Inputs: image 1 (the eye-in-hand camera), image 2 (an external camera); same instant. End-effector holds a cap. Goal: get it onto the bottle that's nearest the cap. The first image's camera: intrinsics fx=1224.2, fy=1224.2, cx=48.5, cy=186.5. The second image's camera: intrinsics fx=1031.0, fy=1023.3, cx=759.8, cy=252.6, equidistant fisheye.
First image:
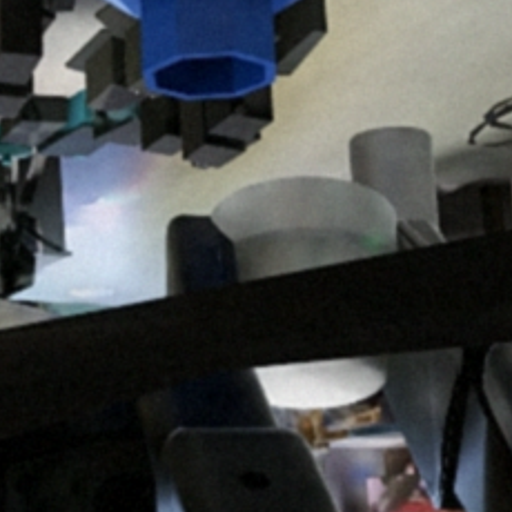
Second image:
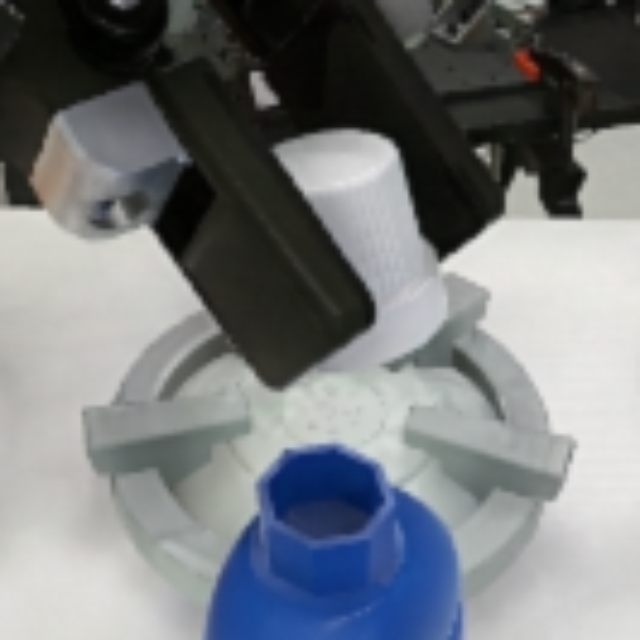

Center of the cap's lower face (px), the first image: x=301, y=220
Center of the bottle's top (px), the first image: x=209, y=76
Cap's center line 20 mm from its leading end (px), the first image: x=310, y=358
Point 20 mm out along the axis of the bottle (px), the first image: x=215, y=211
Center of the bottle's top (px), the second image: x=325, y=492
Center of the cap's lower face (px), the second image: x=356, y=319
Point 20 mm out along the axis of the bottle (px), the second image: x=323, y=388
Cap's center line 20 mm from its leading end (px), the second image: x=328, y=183
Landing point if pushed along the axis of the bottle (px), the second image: x=352, y=436
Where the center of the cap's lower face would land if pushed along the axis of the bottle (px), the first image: x=292, y=65
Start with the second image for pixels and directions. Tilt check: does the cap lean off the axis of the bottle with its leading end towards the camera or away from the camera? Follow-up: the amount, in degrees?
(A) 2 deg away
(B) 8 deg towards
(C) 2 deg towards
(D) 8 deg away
B
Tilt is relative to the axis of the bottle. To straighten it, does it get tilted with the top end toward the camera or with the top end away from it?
Top toward
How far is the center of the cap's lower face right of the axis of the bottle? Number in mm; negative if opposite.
4.0
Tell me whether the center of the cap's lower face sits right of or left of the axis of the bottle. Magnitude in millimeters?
Right, 4.0 mm
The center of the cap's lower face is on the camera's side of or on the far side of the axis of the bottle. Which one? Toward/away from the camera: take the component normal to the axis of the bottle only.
Far side
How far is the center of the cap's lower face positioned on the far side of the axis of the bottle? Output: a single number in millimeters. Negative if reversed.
11.2
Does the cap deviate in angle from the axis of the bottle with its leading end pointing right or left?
Right
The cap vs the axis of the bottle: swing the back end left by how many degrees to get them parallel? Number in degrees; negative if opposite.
-13
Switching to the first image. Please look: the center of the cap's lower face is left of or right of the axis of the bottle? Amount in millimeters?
Right, 11.6 mm
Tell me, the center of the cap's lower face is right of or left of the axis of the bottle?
Right
